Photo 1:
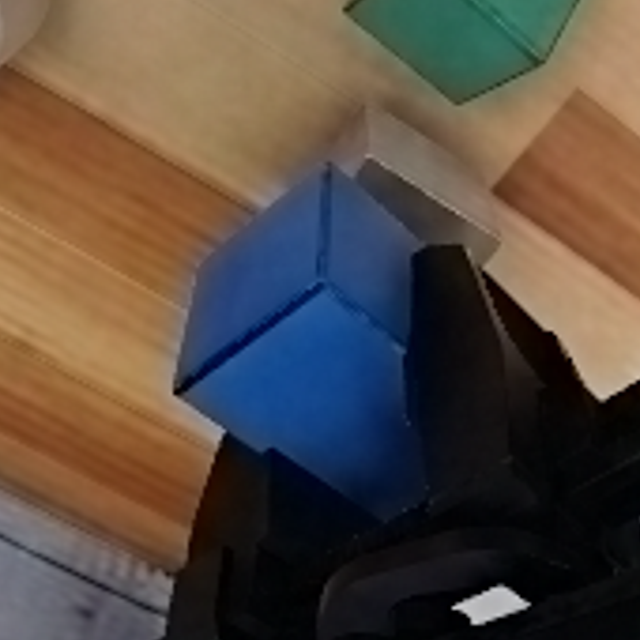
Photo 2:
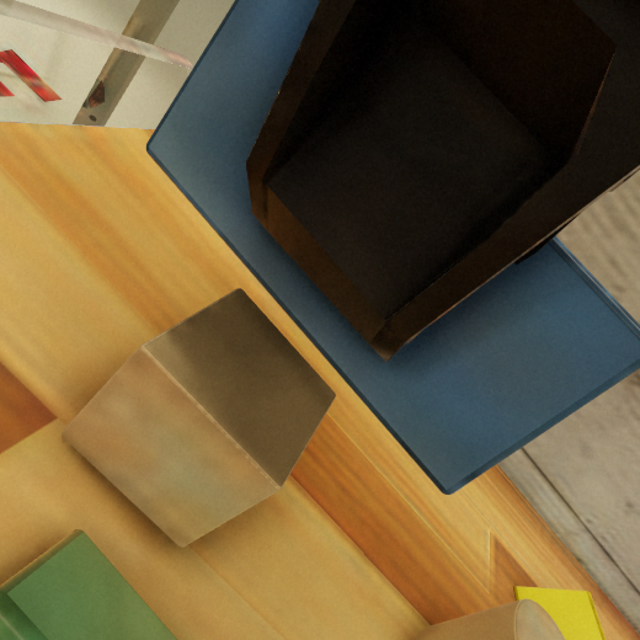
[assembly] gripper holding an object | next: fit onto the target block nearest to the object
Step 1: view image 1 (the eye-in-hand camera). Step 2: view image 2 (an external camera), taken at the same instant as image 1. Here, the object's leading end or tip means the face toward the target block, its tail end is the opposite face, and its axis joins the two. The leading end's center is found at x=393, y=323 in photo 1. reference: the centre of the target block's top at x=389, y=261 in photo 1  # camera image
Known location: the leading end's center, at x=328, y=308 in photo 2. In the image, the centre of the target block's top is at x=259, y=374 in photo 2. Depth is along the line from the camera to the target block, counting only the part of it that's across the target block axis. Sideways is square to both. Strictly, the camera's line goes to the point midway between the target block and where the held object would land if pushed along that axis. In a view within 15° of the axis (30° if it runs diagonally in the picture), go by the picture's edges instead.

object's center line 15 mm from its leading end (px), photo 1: x=395, y=389
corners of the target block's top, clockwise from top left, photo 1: x=366, y=152, x=508, y=243, x=409, y=358, x=272, y=280
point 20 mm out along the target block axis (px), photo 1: x=392, y=321
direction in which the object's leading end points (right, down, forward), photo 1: [0.04, -0.70, 0.71]
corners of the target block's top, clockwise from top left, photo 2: x=137, y=343, x=240, y=283, x=340, y=395, x=283, y=493
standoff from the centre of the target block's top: 18 mm
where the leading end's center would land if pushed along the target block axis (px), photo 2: x=258, y=366
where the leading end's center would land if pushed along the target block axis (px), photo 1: x=390, y=269
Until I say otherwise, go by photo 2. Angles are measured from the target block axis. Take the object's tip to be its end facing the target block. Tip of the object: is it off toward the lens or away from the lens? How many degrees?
Toward the lens, 7°
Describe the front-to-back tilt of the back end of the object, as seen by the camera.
Leaning away from the camera
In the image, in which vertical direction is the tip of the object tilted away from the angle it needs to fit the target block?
Down
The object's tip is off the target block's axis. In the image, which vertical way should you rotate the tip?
Up
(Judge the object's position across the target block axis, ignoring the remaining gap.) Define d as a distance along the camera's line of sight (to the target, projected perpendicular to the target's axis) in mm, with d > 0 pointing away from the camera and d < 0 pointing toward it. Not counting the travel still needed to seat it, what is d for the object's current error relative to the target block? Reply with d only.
1
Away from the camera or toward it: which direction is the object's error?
Away from the camera.
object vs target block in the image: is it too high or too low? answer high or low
high
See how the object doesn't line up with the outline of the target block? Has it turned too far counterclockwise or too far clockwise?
clockwise
